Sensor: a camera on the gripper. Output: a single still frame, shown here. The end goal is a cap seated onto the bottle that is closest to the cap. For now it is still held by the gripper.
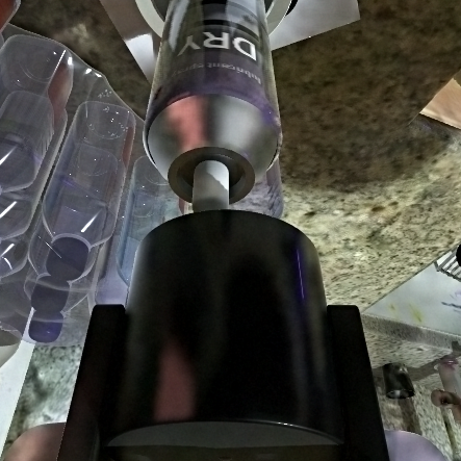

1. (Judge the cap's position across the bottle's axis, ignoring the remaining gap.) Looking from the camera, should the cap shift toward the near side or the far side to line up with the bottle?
Far side

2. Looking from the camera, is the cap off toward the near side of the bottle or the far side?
Near side

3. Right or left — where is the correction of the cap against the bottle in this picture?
Left

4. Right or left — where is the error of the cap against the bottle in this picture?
Right

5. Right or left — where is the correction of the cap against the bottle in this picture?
Left
